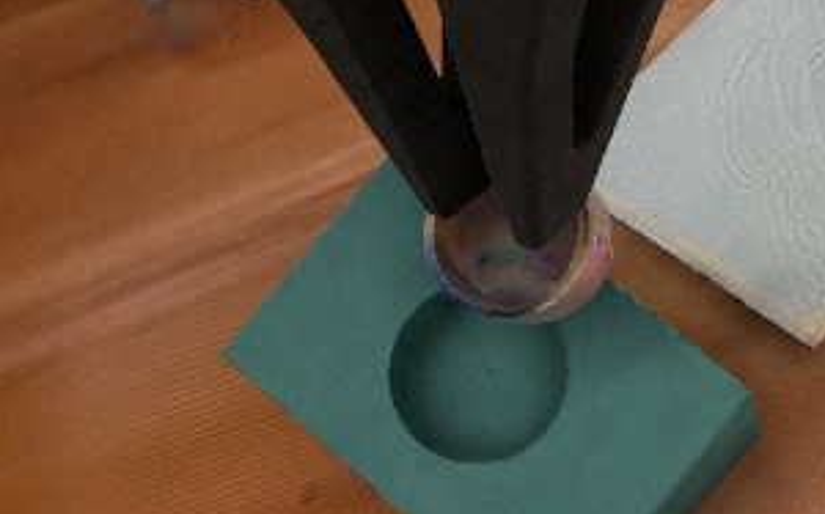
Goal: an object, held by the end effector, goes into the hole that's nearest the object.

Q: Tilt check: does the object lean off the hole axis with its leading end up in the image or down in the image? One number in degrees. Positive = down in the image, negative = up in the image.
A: -4

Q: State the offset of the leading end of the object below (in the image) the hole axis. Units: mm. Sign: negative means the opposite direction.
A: -24

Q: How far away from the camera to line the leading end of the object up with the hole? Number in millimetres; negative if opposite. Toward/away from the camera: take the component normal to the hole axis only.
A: 5

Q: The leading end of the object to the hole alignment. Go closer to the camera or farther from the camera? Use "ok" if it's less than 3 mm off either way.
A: Farther
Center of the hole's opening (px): (477,371)
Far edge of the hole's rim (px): (394,341)
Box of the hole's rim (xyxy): [389, 281, 567, 463]
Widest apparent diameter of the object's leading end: 160 px
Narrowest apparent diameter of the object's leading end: 149 px
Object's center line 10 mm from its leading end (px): (512,233)
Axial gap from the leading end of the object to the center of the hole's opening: 9 mm
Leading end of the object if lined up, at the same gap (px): (460,370)
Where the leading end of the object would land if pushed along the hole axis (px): (549,252)
